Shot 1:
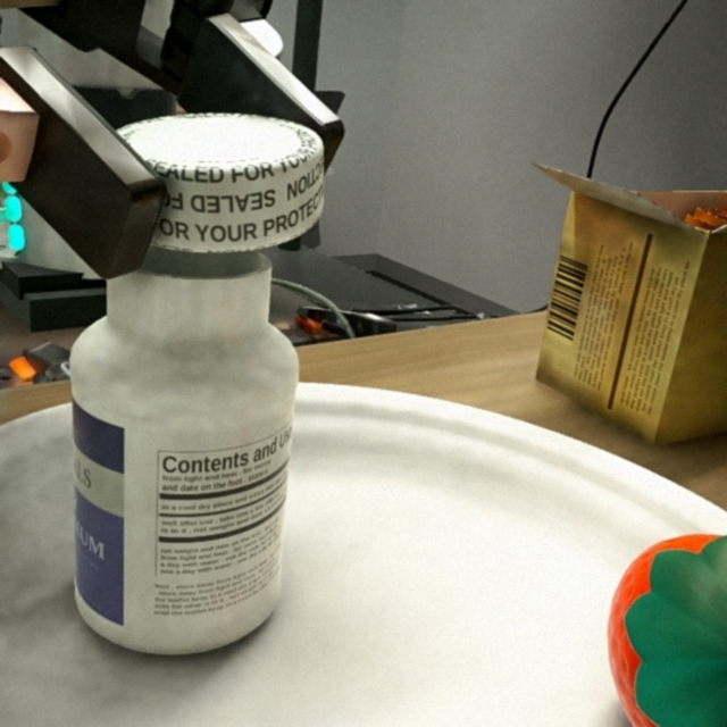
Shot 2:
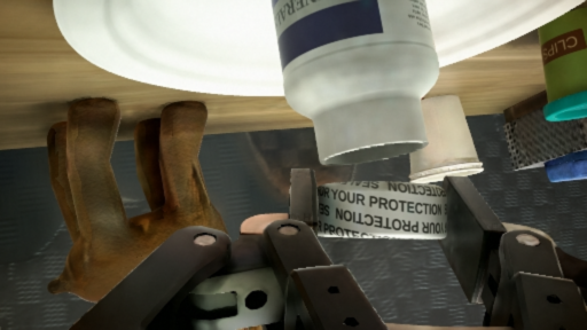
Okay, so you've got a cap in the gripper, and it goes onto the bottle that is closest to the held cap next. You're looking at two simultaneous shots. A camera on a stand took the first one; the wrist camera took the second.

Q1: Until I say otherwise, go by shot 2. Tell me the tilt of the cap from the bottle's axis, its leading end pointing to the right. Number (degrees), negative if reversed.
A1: 10

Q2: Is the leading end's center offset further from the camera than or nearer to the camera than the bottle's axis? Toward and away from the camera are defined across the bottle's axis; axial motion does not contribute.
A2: Further

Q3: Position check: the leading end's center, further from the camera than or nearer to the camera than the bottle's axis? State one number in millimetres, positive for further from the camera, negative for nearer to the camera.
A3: 6.4
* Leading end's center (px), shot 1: [219, 217]
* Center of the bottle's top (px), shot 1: [191, 256]
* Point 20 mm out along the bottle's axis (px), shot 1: [194, 154]
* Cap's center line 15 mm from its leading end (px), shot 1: [215, 138]
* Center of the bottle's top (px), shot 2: [373, 154]
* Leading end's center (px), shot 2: [378, 186]
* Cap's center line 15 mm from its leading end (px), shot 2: [378, 236]
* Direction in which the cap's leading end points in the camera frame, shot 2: [0.02, -0.99, 0.12]
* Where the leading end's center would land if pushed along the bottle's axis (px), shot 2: [373, 157]
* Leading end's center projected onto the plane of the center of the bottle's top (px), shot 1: [217, 263]
